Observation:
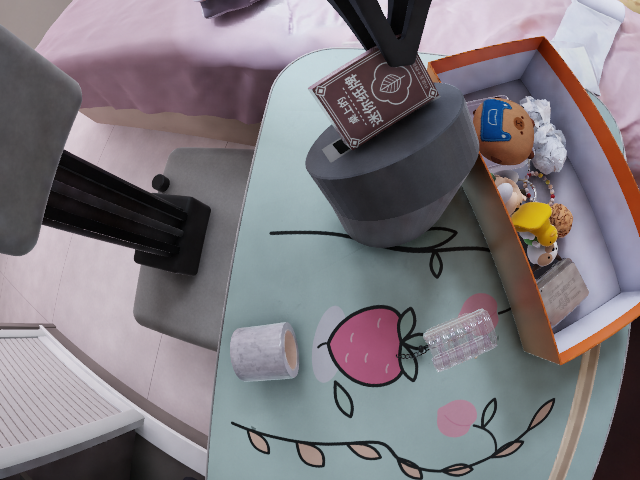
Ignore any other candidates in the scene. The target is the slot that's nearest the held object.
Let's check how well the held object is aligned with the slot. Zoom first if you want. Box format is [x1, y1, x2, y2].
[280, 20, 500, 240]
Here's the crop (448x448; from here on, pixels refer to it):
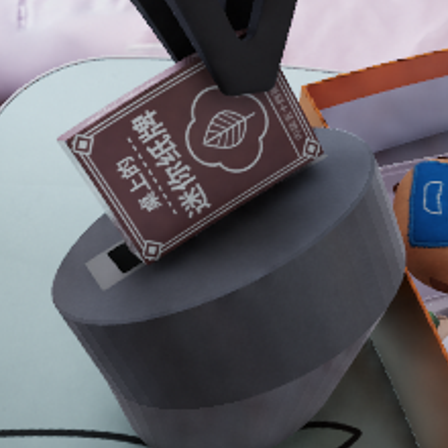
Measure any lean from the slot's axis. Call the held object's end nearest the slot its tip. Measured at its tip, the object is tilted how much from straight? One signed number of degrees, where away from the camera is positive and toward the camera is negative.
-4°
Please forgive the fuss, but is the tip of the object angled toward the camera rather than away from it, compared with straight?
Yes
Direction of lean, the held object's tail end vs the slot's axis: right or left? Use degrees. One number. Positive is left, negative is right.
3
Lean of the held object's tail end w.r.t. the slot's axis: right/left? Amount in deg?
left, 3°
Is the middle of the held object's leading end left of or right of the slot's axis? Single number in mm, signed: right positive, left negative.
7.3
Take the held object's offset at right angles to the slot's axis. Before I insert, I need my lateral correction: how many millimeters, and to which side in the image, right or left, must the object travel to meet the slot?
7.3 mm, left
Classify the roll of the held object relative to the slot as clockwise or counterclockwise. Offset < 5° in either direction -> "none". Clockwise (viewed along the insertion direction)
none
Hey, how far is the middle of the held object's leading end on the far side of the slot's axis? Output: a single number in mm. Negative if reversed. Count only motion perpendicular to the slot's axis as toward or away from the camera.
-10.7
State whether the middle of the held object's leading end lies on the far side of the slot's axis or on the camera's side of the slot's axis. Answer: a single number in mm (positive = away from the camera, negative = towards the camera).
-10.7
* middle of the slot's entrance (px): [203, 208]
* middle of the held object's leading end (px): [227, 202]
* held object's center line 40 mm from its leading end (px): [155, 83]
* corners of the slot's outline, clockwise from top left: [106, 253], [272, 153], [305, 165], [123, 274]
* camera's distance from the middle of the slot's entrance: 20.7 cm
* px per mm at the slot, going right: 3.2
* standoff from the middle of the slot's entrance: 2.8 mm
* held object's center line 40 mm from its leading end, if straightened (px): [162, 81]
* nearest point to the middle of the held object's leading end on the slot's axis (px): [199, 201]
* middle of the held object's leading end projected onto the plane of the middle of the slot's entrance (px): [231, 210]
